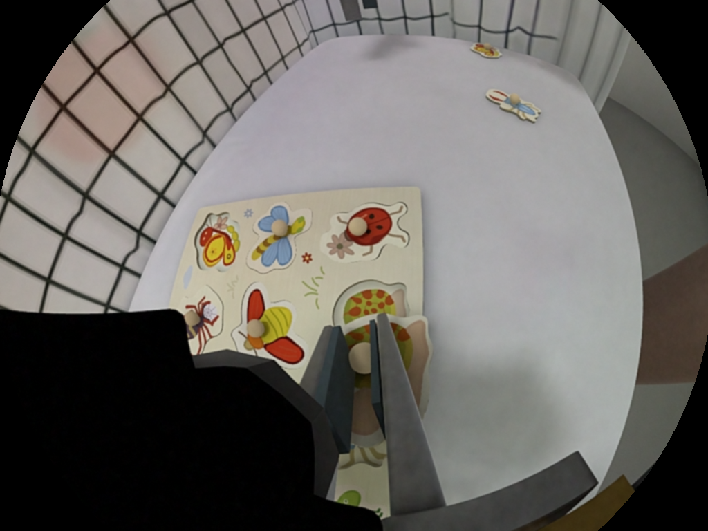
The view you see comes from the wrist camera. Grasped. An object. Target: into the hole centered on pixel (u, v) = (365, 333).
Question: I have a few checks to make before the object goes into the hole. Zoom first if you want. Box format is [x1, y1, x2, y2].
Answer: [220, 181, 570, 531]
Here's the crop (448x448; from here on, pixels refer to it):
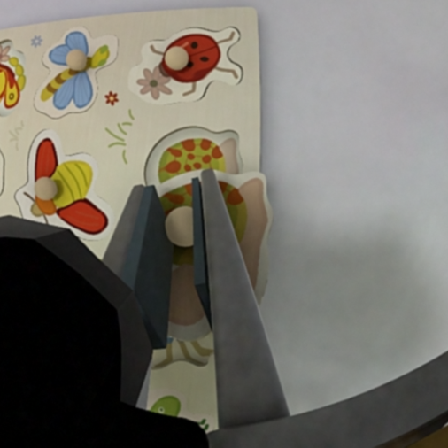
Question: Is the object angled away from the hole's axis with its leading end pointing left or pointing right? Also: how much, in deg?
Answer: right, 5°
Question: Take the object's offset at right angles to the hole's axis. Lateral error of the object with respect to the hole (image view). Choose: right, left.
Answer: Right
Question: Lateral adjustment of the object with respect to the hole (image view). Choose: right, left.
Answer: Left
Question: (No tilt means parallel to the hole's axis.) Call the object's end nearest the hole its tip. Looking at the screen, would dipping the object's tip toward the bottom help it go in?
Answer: No
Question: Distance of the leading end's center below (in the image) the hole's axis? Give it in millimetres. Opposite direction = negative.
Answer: 25.9
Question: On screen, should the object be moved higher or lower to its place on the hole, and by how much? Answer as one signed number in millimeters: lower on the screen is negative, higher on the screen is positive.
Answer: +25.9 mm
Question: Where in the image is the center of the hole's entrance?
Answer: x=187, y=194
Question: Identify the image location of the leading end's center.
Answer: x=190, y=258
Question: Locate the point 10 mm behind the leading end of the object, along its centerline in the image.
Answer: x=182, y=246
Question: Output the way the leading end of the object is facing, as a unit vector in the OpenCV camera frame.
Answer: [0.26, 0.74, 0.62]
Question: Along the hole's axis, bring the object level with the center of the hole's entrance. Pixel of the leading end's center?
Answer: x=205, y=248
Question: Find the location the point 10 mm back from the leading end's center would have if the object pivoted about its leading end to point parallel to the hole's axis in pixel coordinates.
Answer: x=185, y=262
